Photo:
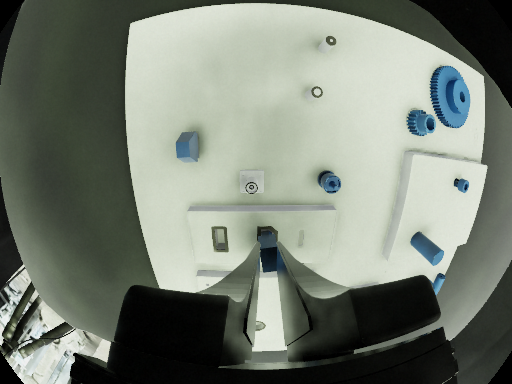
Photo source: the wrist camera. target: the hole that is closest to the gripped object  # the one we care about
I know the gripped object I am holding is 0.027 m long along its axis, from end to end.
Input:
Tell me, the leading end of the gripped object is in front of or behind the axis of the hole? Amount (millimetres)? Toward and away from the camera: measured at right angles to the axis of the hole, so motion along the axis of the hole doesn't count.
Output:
in front, 0.2 mm
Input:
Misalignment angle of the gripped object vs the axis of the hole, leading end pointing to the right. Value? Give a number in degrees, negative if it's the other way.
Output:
1
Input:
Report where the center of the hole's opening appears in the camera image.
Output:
(267, 239)
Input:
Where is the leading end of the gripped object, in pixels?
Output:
(267, 239)
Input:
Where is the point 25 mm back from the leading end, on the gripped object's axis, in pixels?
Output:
(269, 258)
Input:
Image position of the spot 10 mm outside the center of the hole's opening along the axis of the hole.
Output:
(268, 246)
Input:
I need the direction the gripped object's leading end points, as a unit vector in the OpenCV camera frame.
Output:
[0.00, -0.32, 0.95]
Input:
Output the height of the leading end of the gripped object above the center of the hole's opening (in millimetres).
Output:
0.5 mm
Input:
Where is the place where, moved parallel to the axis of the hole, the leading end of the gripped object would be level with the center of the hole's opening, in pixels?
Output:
(267, 239)
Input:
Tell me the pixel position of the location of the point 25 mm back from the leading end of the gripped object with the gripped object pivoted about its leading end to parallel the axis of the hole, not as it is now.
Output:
(269, 258)
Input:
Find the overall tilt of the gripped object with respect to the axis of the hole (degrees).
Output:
1°
